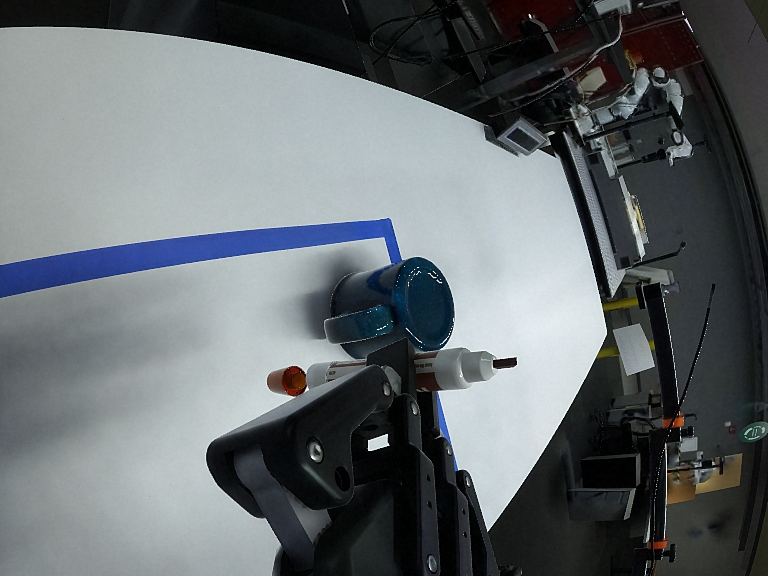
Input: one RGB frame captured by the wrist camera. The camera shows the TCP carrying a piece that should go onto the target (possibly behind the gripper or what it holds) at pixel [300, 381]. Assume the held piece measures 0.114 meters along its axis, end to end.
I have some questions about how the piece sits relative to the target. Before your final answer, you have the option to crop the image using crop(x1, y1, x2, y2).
crop(250, 330, 350, 430)
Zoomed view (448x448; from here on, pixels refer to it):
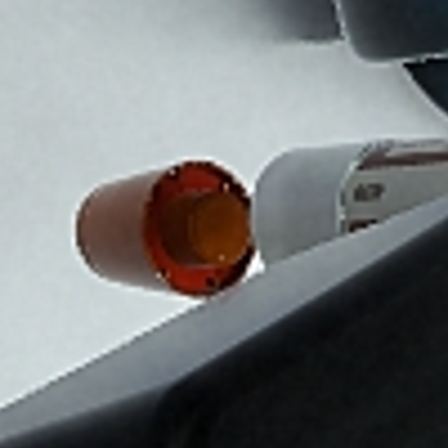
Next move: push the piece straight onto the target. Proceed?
No. Tilt the piece's back end 4 deg towards the camera, pivoting on its leading end. Shift the piece 1 mm down in the image. Then slide it straight on.
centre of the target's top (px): (224, 228)
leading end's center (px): (304, 219)
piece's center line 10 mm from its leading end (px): (358, 217)
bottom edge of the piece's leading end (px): (309, 291)
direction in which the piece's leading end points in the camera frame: [-0.77, 0.20, 0.61]
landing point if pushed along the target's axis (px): (221, 223)
